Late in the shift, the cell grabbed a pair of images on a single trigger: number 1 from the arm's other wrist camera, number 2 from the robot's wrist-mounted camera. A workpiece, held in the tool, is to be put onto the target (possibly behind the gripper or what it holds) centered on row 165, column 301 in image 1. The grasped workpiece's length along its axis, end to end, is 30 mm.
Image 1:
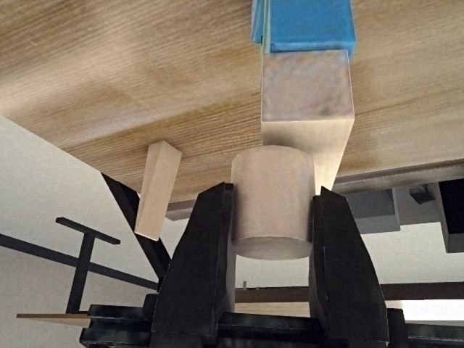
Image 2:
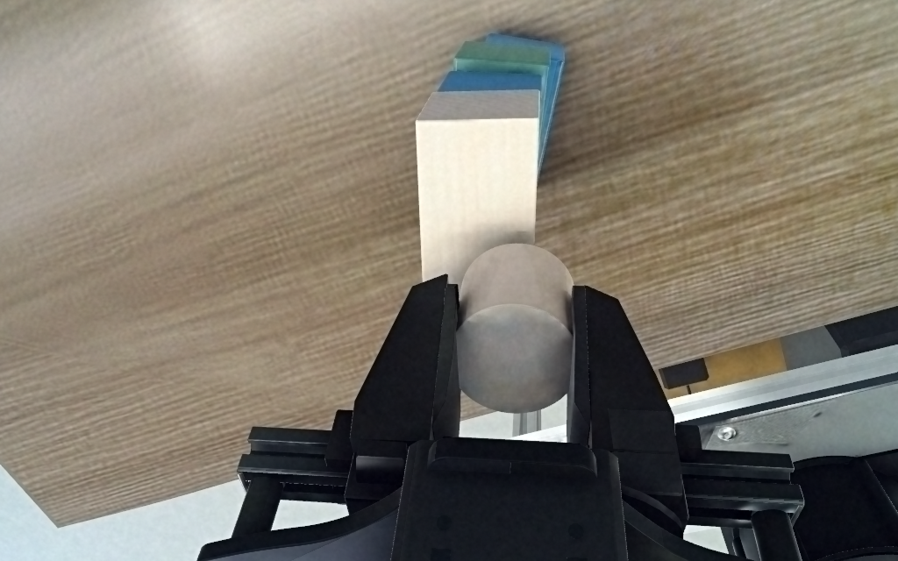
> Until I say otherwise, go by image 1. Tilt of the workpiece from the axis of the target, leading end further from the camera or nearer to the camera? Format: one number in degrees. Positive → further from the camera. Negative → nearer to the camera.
0.0

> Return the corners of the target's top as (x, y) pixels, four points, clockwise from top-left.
(260, 120), (355, 120), (330, 196), (264, 195)

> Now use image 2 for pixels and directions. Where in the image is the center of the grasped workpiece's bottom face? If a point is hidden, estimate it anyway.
(517, 293)

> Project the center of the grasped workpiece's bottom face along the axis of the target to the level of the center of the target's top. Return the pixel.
(518, 280)

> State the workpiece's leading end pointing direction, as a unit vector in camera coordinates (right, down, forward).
[0.12, -0.47, 0.87]

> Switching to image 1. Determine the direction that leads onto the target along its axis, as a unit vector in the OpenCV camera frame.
[0.06, -0.90, 0.44]

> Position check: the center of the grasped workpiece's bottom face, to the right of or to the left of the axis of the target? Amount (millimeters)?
10 mm left

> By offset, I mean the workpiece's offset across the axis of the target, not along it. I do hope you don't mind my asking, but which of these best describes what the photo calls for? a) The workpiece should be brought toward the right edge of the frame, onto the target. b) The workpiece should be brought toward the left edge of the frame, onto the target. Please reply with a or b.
a

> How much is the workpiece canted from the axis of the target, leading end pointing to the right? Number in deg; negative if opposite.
-0.3

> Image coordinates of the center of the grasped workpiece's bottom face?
(272, 165)

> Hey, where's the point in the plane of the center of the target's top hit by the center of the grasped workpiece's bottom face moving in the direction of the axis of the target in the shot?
(272, 148)

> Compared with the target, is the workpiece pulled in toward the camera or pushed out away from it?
Pulled in

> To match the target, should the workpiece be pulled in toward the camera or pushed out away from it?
Pushed out

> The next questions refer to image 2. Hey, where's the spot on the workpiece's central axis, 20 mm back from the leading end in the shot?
(514, 336)

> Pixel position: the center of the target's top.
(476, 235)

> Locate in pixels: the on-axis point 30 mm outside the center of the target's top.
(466, 292)

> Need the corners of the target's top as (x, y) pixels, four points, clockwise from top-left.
(413, 117), (540, 118), (531, 337), (423, 332)

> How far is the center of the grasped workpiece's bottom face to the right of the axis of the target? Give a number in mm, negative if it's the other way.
12
